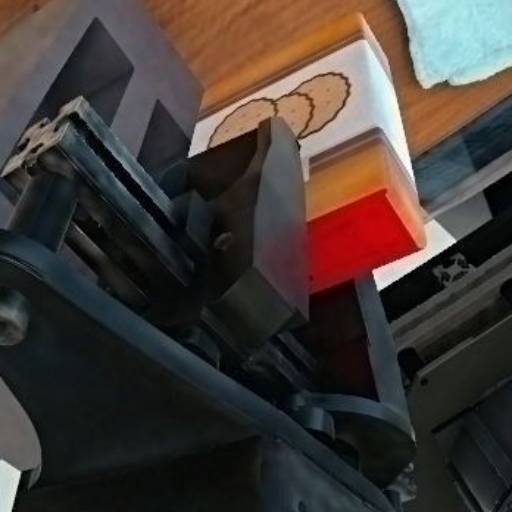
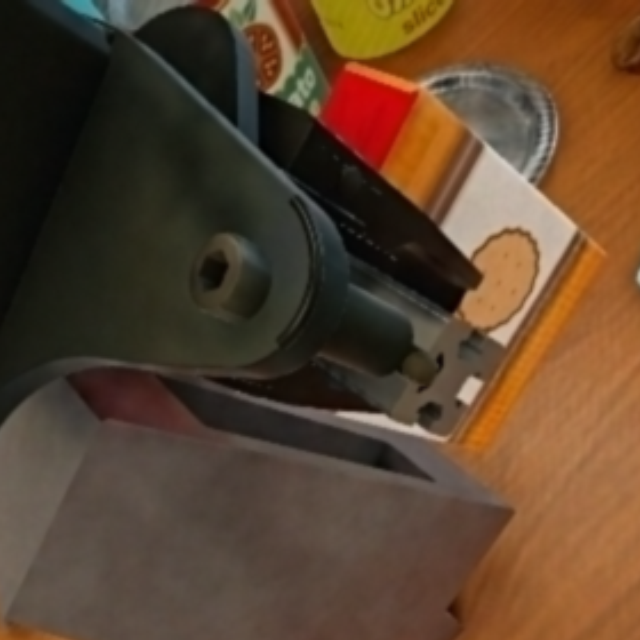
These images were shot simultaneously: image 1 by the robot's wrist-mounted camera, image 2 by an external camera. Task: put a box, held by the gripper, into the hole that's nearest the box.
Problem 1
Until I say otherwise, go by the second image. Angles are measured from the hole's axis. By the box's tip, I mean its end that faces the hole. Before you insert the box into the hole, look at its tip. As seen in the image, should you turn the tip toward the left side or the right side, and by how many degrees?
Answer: The left side, 2.0 degrees

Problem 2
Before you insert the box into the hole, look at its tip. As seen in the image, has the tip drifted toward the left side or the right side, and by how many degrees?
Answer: The right side, 2.0 degrees

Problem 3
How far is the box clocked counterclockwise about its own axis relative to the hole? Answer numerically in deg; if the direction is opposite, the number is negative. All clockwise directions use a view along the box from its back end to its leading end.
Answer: 0.4

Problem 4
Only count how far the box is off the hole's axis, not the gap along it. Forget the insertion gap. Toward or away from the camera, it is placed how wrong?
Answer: Too much toward the camera

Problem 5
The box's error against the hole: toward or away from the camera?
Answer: Toward

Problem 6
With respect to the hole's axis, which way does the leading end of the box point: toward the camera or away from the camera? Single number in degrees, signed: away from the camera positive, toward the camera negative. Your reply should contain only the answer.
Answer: 1.2
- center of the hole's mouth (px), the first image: x=154, y=202
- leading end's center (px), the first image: x=203, y=194
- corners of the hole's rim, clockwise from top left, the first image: x=157, y=96, x=193, y=144, x=155, y=346, x=96, y=291
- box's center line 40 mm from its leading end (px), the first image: x=356, y=122
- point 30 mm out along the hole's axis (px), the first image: x=264, y=148
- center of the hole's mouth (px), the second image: x=316, y=436
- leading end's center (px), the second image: x=366, y=409
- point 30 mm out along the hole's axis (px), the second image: x=396, y=303
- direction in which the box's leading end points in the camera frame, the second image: [-0.46, 0.83, 0.32]
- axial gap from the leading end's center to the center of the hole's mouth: 10.0 mm
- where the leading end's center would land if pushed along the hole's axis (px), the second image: x=340, y=452
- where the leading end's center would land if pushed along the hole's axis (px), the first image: x=169, y=211
